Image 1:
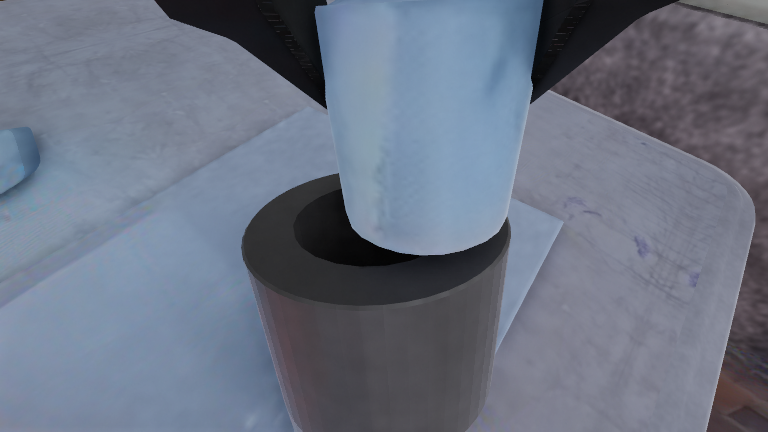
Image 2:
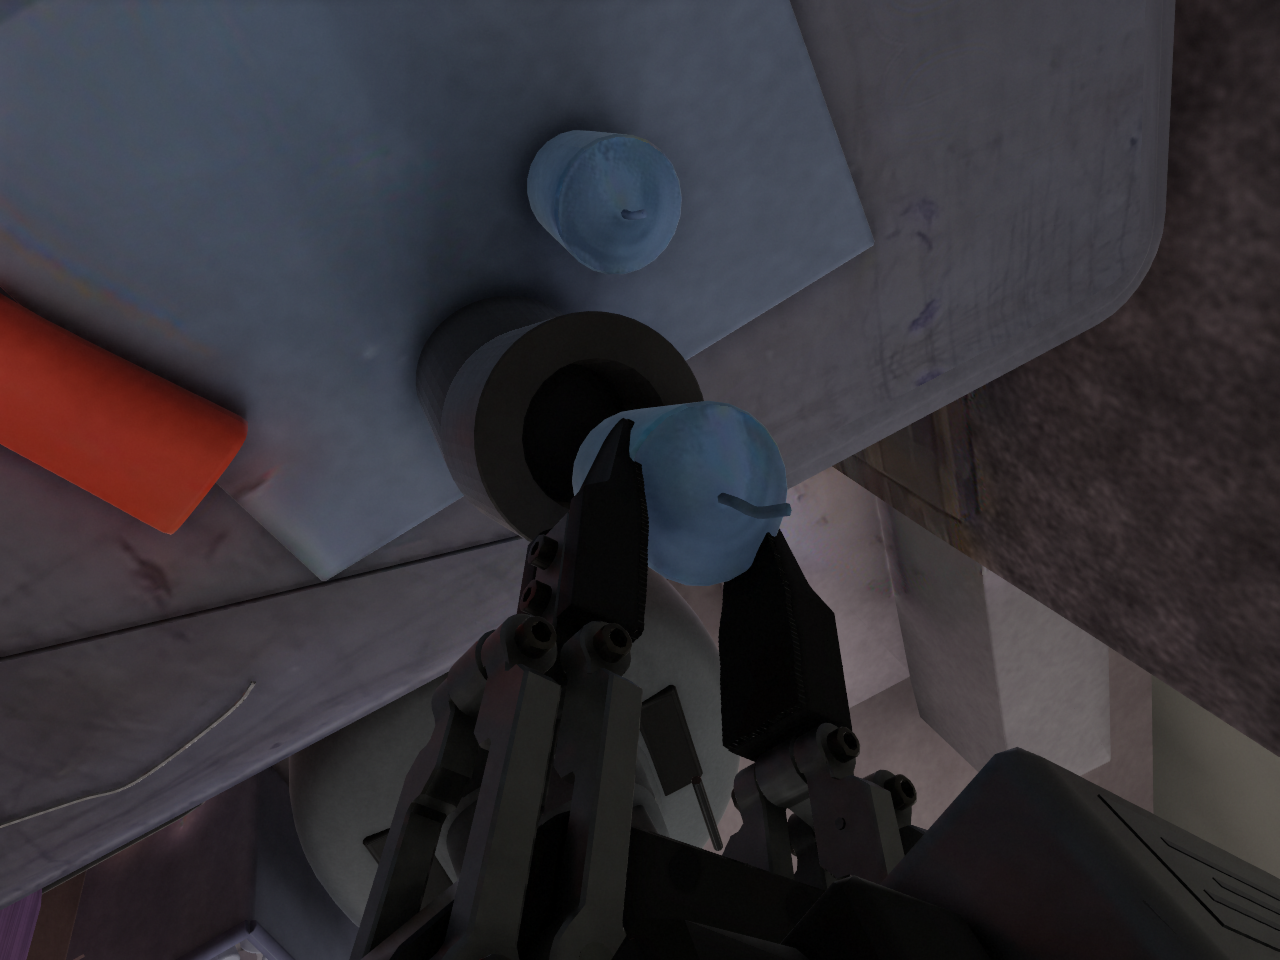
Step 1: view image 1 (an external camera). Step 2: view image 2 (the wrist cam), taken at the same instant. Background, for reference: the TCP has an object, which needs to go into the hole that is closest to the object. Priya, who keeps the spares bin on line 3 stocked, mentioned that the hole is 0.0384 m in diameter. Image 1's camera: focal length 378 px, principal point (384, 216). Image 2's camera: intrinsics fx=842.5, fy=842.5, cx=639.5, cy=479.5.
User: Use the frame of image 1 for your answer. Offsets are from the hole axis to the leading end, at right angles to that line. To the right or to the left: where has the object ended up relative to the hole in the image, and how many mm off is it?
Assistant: To the right, 11.2 mm
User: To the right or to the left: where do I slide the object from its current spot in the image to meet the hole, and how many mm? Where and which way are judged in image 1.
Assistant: To the left, 11.2 mm
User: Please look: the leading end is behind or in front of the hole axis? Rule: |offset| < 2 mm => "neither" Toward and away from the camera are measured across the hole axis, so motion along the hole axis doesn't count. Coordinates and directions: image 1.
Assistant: In front
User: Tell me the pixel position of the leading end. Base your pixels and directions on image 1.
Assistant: (424, 214)
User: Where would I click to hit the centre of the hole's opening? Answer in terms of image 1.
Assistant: (375, 216)
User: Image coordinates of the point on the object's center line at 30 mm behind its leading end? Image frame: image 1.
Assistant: (425, 67)
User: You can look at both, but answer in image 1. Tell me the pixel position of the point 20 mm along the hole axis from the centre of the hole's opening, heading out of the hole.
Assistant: (369, 134)
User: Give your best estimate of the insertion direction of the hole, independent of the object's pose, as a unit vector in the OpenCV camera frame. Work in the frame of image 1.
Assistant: [0.05, 0.87, 0.49]
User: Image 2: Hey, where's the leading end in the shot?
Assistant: (634, 477)
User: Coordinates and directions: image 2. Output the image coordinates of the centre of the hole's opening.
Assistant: (598, 437)
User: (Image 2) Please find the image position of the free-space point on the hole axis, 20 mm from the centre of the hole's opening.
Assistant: (628, 440)
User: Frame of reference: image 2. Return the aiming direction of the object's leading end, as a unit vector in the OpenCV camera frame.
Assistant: [-0.39, -0.09, 0.92]
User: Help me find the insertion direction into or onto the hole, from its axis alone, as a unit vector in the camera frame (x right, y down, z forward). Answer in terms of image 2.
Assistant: [-0.38, -0.09, 0.92]
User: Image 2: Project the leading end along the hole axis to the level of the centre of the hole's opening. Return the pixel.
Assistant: (628, 476)
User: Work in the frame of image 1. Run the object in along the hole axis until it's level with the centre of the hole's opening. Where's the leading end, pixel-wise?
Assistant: (424, 228)
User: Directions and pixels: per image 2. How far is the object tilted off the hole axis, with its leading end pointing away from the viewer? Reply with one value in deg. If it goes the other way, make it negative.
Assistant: 0
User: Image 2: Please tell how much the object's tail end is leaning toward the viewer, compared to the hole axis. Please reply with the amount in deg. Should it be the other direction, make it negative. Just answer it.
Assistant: 0
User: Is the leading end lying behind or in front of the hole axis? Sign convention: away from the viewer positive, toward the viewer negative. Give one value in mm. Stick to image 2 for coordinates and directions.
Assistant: 9.7
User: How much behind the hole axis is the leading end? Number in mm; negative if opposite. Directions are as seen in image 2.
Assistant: 9.7
